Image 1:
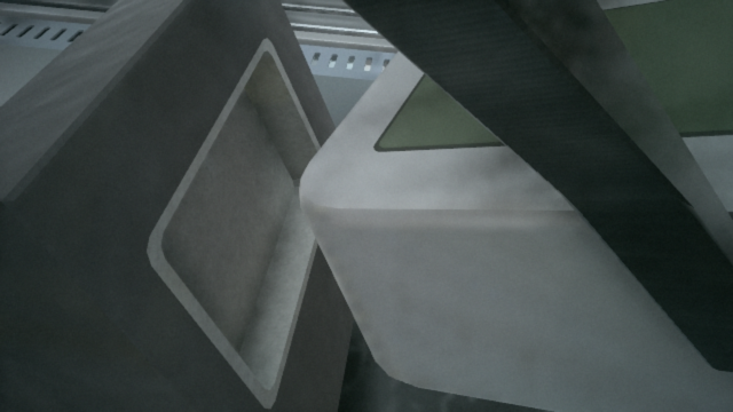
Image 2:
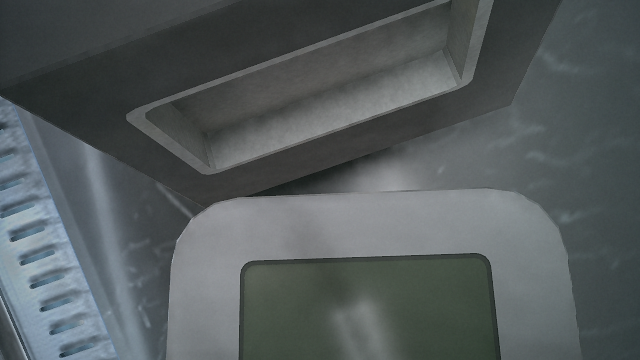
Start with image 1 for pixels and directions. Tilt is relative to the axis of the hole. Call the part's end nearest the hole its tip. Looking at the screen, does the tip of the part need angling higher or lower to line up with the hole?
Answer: Lower
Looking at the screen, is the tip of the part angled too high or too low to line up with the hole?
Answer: Too high
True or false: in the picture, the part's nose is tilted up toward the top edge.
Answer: True
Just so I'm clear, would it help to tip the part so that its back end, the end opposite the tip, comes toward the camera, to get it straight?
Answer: No
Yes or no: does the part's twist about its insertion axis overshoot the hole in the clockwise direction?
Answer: Yes
